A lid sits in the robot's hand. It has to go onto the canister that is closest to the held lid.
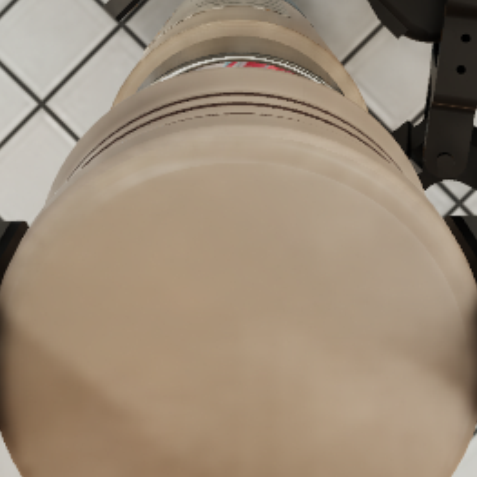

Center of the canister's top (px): [239, 191]
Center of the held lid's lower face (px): [236, 255]
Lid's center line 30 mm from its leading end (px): [239, 377]
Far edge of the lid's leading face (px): [237, 432]
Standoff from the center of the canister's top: 0.0289 m
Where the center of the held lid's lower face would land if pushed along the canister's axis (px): [236, 195]

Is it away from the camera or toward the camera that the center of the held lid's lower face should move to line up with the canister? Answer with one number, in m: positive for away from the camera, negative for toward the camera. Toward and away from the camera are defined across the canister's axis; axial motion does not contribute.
-0.0007

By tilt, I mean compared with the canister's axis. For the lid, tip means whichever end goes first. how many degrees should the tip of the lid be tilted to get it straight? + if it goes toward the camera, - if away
-5°
